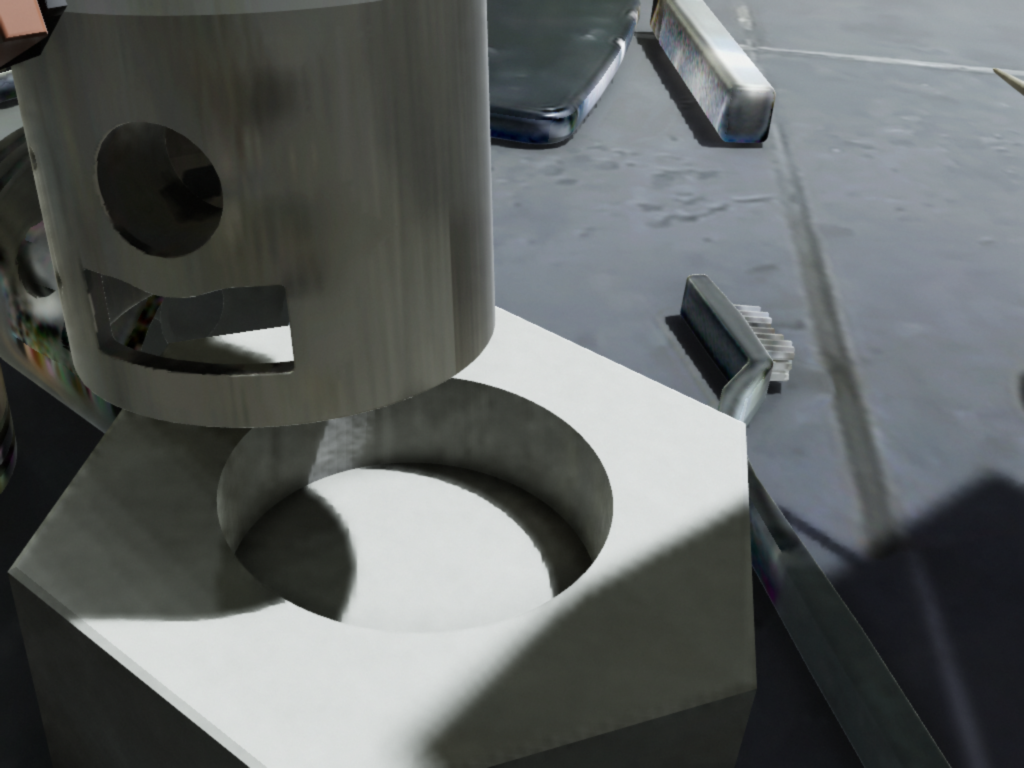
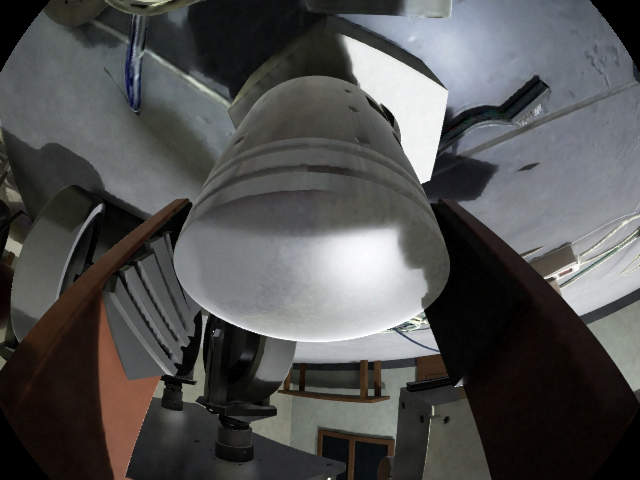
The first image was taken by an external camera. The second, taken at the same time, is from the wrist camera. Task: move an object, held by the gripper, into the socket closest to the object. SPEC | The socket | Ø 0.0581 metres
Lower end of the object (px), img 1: (289, 327)
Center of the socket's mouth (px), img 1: (418, 486)
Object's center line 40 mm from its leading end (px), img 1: (255, 30)
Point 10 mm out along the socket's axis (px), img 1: (420, 432)
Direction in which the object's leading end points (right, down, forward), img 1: [0.02, 0.89, 0.46]
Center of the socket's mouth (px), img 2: (341, 144)
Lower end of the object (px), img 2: (316, 149)
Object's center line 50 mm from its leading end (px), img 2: (311, 260)
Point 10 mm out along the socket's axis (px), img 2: (342, 157)
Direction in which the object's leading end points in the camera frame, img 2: [0.01, -0.77, 0.64]
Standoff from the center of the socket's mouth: 0.0242 m
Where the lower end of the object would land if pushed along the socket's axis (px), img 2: (318, 116)
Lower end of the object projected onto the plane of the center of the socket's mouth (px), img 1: (295, 463)
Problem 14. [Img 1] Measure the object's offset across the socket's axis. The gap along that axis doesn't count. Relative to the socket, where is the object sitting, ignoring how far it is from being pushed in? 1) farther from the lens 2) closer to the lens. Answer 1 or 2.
1
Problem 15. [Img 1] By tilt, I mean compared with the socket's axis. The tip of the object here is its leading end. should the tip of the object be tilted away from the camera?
yes
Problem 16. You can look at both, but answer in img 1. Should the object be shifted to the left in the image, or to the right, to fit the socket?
It should be shifted to the right.
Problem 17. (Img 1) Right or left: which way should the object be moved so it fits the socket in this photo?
right
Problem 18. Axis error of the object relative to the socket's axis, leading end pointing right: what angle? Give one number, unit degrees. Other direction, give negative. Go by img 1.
4.4
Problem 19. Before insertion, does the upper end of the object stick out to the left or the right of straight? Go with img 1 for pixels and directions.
left
